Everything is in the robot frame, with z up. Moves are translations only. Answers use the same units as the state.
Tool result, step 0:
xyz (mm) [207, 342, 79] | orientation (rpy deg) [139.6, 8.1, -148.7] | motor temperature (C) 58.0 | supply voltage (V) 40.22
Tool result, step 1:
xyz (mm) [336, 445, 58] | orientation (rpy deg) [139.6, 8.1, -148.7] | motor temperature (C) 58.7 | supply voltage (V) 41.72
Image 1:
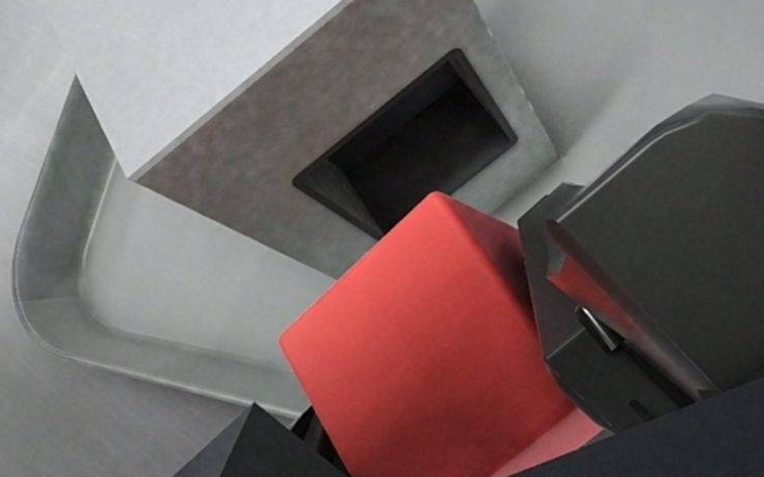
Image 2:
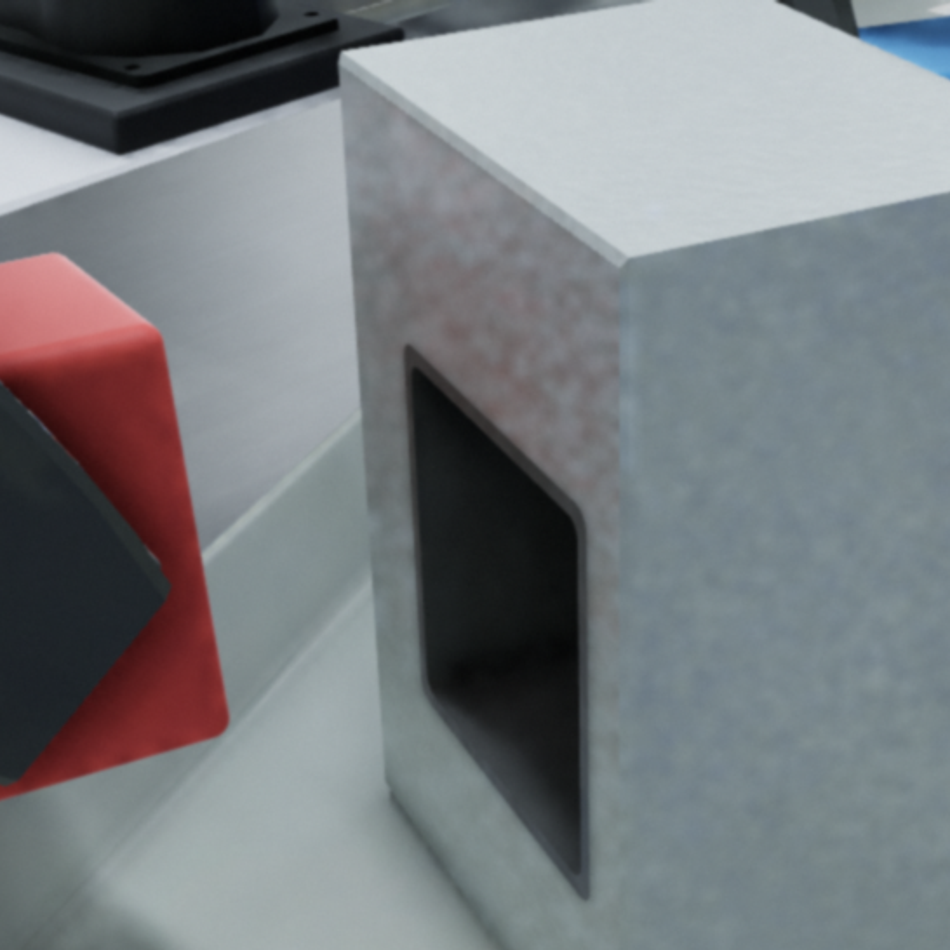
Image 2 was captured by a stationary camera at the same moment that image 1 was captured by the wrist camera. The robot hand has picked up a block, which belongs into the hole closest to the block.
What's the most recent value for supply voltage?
41.72 V

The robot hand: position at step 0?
[207, 342, 79]
